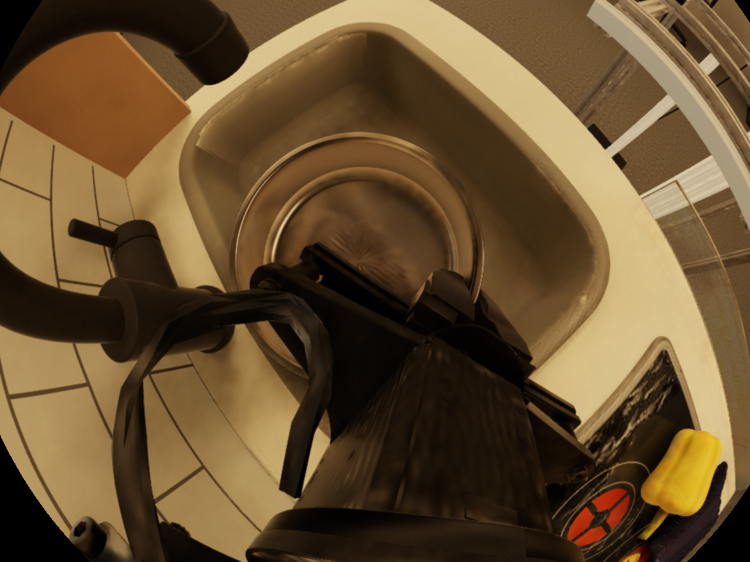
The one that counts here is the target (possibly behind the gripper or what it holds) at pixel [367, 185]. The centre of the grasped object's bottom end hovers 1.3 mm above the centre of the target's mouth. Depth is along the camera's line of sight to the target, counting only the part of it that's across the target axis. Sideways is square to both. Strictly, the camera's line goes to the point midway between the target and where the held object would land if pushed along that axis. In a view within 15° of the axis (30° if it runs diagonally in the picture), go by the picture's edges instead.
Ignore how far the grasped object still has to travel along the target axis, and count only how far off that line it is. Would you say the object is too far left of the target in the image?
Yes
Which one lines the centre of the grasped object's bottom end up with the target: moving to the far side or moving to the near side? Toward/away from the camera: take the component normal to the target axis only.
Far side
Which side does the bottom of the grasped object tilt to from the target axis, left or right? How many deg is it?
Left, 1 deg
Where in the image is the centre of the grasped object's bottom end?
[358, 261]
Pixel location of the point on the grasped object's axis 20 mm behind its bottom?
[351, 253]
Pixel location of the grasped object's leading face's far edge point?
[324, 183]
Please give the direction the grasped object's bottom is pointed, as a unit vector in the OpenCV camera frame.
[0.03, 0.17, 0.98]
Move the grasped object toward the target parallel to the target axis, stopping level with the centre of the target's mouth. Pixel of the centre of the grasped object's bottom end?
[358, 261]
